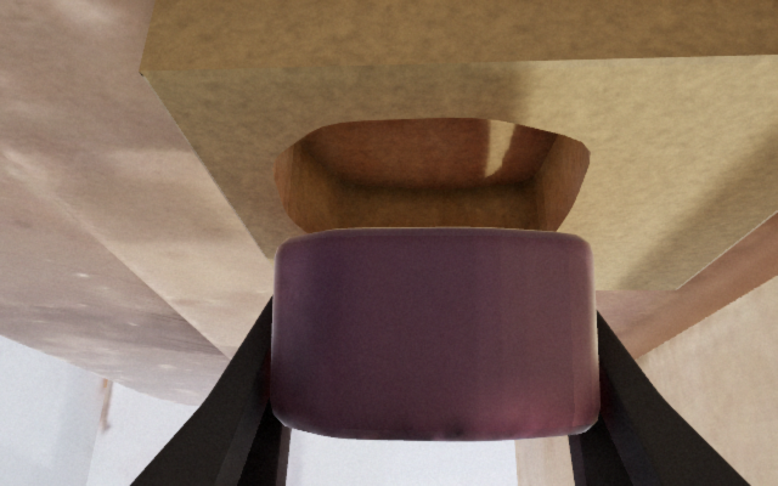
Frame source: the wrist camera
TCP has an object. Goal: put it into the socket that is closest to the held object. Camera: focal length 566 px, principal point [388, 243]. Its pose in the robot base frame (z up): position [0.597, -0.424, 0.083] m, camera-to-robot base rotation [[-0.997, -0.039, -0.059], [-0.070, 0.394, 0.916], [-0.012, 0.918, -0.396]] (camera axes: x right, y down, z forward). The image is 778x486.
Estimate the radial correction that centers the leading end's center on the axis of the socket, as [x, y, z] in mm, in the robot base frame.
[0.7, -3.8, 0.0]
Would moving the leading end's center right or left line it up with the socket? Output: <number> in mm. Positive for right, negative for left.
-0.1
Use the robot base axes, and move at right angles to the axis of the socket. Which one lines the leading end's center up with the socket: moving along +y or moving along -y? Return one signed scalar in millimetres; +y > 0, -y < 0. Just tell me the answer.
-3.8
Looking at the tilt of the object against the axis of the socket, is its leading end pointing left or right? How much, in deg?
1° right
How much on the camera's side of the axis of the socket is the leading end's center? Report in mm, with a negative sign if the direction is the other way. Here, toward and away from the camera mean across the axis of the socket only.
-3.9
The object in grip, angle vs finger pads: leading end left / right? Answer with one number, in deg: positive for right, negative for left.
1
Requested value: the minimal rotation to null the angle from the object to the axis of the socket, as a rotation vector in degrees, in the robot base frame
[16, 2, 0]
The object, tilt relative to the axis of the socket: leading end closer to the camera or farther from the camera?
Closer
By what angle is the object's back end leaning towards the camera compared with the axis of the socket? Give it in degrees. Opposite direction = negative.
-16
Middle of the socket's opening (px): [433, 207]
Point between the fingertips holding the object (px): [426, 303]
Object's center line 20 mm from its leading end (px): [435, 338]
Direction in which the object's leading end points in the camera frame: [0.00, -0.99, 0.13]
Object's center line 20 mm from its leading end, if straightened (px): [436, 335]
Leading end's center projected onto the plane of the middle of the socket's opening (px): [434, 215]
